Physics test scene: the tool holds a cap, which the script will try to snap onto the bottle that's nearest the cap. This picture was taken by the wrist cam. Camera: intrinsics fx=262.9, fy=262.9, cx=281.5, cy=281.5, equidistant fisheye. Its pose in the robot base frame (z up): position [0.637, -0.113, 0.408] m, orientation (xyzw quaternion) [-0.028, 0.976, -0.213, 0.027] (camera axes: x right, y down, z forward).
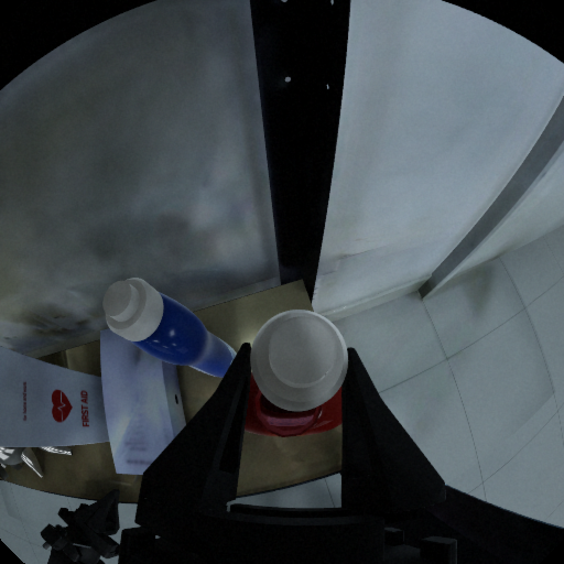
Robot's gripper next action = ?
Tilt the cap's tail end 4.3° toward the bottom of the picture, pivoting on its leading end. Move the cap 6 mm left and 20 mm toward the bottom of the picture. Then slide it straight on.
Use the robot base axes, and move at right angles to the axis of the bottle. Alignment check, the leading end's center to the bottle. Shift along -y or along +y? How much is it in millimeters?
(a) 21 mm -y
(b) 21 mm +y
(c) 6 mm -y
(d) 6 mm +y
b
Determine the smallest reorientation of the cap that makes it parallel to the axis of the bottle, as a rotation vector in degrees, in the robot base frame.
[-4, 2, 0]
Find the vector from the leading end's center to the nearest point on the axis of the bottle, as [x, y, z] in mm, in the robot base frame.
[4.3, 20.8, 0.0]
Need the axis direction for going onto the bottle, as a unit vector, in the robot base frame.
[0.00, 0.00, -1.00]
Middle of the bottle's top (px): [287, 403]
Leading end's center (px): [297, 365]
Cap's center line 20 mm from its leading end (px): [299, 356]
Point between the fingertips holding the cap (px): [298, 351]
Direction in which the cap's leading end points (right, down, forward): [0.01, 0.49, 0.87]
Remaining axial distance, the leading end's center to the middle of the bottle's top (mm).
Unclear from nearly end-on: about 16 to 33 mm. A side view would settle it.
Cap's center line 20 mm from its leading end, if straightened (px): [298, 360]
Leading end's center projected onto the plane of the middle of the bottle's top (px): [296, 369]
